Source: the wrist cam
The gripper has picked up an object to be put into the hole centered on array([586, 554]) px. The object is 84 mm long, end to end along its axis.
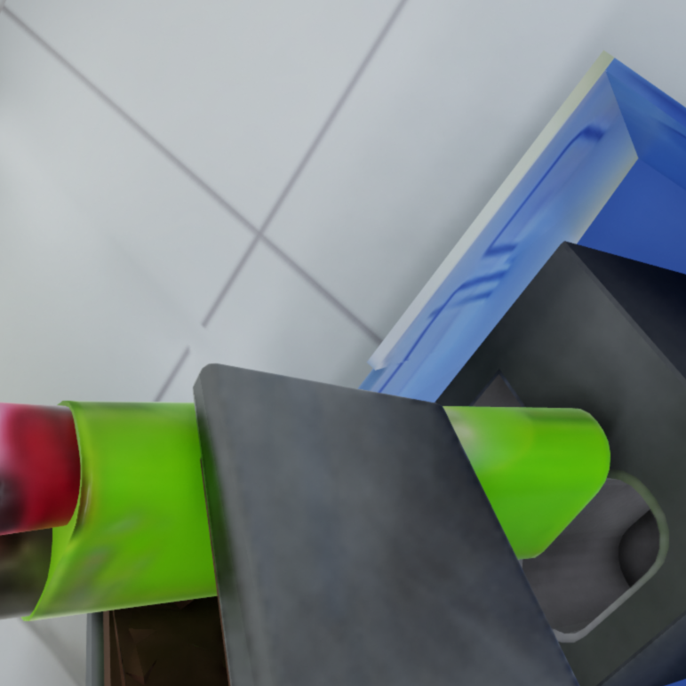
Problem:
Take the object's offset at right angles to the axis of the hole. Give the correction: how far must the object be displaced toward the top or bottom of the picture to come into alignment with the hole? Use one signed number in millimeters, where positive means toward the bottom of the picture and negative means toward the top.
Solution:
+10.7 mm
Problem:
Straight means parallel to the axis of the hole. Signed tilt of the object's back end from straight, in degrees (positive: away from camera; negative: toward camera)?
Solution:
+3.8°
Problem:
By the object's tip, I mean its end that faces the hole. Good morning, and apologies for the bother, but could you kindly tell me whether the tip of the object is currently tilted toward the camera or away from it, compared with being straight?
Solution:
Toward
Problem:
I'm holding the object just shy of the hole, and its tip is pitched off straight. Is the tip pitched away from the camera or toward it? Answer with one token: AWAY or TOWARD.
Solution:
TOWARD
